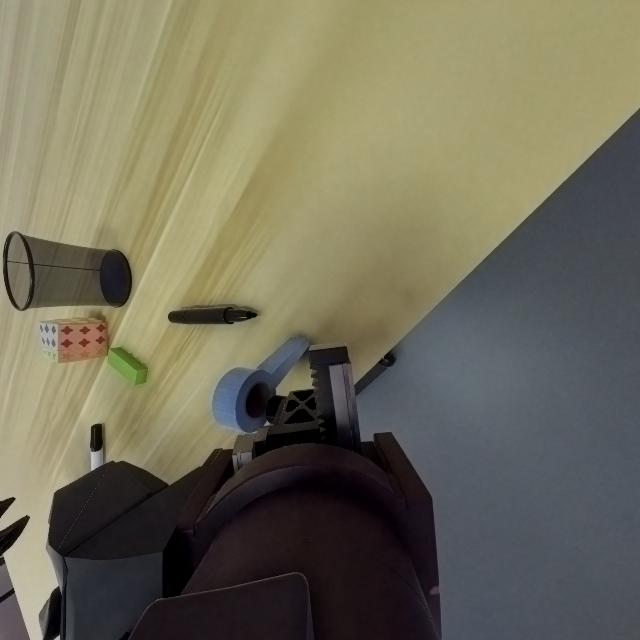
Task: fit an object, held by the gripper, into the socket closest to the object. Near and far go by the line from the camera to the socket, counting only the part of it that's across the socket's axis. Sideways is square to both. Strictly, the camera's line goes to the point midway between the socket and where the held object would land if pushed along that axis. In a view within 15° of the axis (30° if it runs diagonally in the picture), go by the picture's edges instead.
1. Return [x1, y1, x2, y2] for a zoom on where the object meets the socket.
[230, 360, 330, 460]
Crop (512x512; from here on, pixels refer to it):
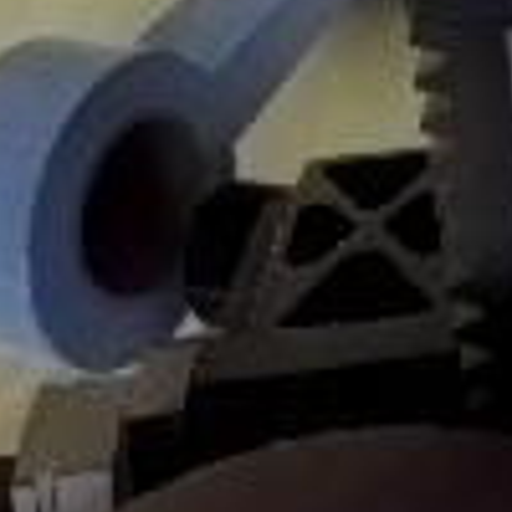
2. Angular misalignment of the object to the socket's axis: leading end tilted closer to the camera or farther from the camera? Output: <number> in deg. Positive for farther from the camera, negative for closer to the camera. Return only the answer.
4
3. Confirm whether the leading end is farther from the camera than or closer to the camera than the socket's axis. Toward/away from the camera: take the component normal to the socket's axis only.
Farther
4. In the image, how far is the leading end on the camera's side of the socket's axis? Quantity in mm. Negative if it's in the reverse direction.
-14
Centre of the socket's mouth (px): (143, 206)
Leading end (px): (227, 252)
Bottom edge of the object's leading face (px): (212, 328)
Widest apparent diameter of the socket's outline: 186 px
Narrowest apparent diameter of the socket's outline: 108 px
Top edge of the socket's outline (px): (166, 118)
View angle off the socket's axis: 52°
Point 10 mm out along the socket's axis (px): (209, 218)
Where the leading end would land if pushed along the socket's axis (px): (202, 247)
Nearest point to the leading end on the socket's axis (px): (169, 211)
